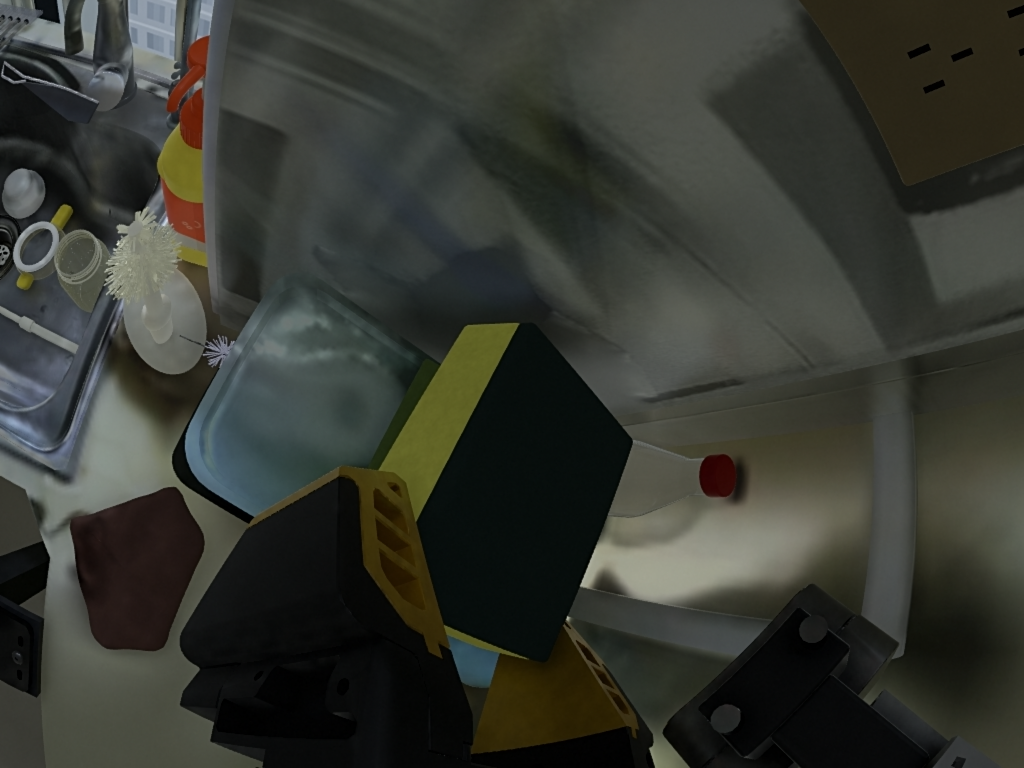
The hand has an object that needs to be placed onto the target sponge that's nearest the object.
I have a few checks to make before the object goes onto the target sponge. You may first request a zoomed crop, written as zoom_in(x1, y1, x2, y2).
zoom_in(110, 148, 730, 768)
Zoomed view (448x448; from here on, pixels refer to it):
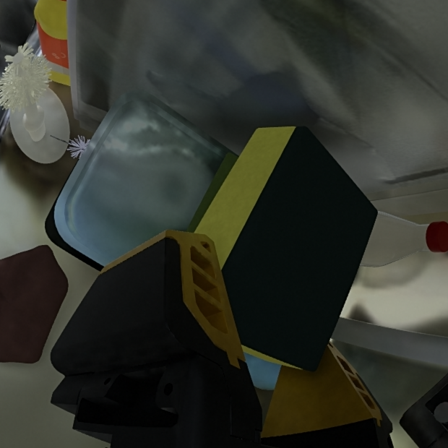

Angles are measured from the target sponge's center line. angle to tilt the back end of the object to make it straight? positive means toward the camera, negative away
+14°

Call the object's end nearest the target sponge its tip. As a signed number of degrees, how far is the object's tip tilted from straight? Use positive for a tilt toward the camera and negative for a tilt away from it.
+14°

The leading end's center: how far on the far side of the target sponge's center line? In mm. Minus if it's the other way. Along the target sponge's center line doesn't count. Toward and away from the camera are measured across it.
-11

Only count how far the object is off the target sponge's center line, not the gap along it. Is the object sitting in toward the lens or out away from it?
in

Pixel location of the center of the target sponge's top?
(245, 246)

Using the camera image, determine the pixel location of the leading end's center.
(267, 248)

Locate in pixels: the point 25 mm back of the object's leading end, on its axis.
(306, 250)

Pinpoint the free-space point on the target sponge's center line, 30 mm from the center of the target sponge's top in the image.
(268, 247)

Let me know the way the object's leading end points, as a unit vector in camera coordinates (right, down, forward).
[-0.74, 0.13, 0.66]

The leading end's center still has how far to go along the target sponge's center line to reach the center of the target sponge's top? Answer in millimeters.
49 mm

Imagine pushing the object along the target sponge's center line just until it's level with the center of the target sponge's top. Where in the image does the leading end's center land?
(229, 245)

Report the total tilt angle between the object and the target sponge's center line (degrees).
14°
